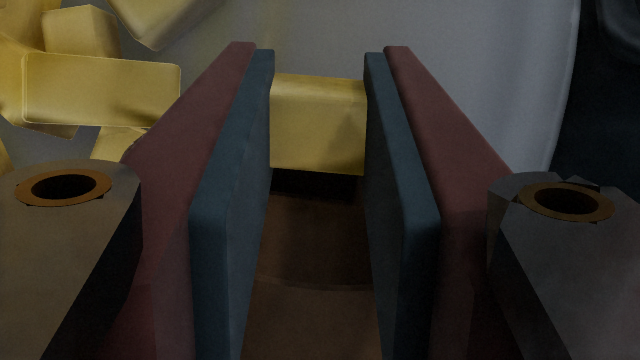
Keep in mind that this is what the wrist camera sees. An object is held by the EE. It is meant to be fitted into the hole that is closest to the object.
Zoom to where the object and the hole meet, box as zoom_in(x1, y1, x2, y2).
zoom_in(170, 50, 440, 320)
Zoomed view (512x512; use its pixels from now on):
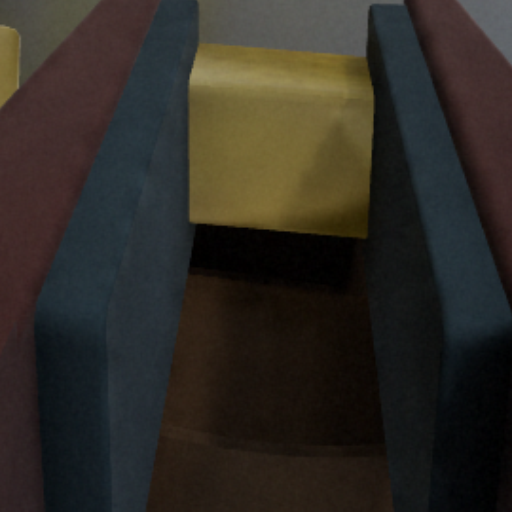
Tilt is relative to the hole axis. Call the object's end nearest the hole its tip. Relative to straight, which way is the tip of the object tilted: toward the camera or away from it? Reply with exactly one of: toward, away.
toward
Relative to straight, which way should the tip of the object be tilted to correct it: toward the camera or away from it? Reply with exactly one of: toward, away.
away
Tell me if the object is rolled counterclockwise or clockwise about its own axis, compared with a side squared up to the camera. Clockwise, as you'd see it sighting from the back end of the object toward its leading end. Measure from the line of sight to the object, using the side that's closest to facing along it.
Clockwise
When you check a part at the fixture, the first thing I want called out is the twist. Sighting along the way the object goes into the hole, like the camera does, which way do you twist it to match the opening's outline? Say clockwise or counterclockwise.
counterclockwise
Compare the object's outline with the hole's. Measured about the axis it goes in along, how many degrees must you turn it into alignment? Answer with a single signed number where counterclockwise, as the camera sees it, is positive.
+6.3 degrees
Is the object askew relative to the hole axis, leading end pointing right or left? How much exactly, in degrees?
Right, 6.1°
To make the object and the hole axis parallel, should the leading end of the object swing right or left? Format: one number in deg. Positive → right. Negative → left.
-6.1
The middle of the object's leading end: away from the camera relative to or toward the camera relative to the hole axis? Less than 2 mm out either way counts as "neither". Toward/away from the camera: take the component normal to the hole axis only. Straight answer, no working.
Toward
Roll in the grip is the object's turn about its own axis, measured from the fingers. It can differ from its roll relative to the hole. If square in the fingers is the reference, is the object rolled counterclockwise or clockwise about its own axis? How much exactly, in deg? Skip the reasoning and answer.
Clockwise, 3.8°
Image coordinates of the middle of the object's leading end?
(265, 203)
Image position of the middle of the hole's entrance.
(251, 244)
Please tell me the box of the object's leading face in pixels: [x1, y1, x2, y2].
[135, 167, 381, 244]
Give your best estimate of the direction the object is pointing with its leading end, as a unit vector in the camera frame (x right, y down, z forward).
[-0.07, 0.92, 0.39]
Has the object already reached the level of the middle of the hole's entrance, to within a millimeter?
No
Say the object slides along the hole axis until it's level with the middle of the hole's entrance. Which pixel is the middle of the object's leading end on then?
(250, 284)
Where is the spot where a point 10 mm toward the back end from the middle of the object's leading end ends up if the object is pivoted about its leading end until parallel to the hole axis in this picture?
(285, 93)
